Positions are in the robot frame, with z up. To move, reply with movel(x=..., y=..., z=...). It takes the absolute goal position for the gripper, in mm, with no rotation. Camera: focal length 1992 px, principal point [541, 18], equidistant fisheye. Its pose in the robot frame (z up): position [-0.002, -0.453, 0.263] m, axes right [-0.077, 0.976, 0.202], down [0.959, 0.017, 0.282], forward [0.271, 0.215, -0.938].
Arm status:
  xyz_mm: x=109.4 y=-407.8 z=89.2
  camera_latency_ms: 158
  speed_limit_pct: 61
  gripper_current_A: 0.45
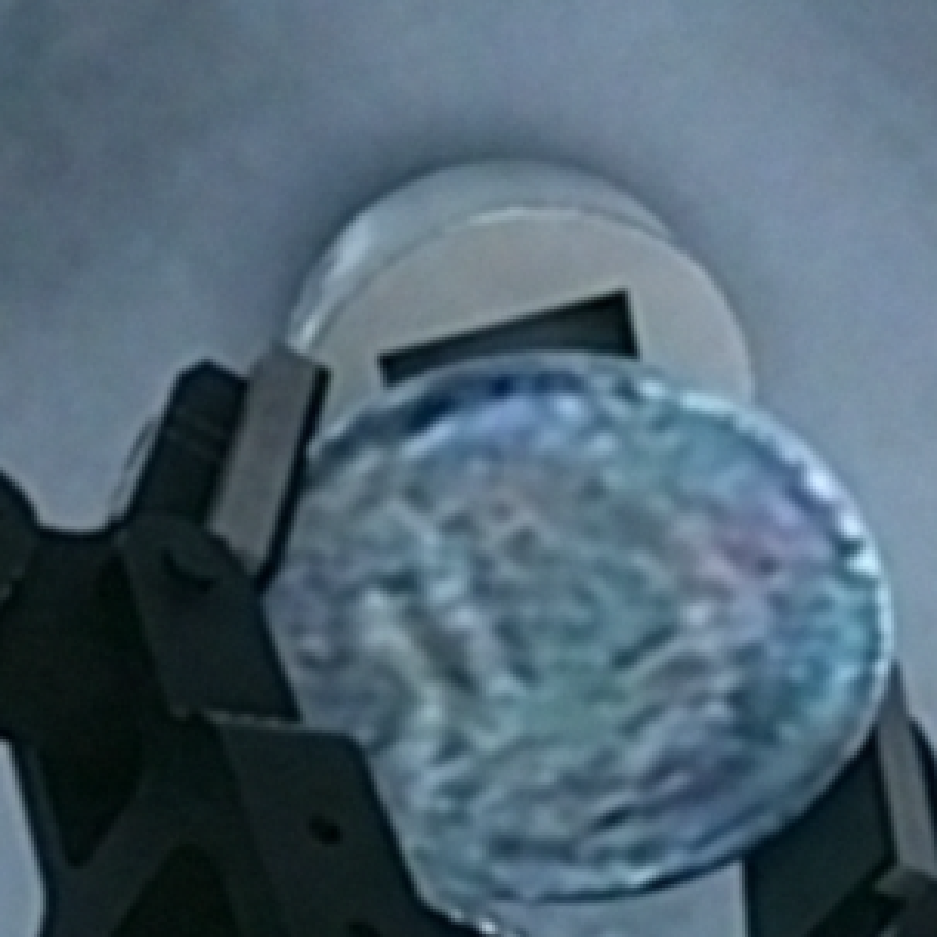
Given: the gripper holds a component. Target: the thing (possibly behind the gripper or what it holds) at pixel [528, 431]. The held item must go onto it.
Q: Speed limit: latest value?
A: 61%
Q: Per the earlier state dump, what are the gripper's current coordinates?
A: x=109.4 y=-407.8 z=89.2
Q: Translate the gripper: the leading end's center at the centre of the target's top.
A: movel(x=116.6, y=-398.7, z=32.2)
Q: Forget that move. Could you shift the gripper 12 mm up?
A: movel(x=109.4, y=-407.8, z=101.2)
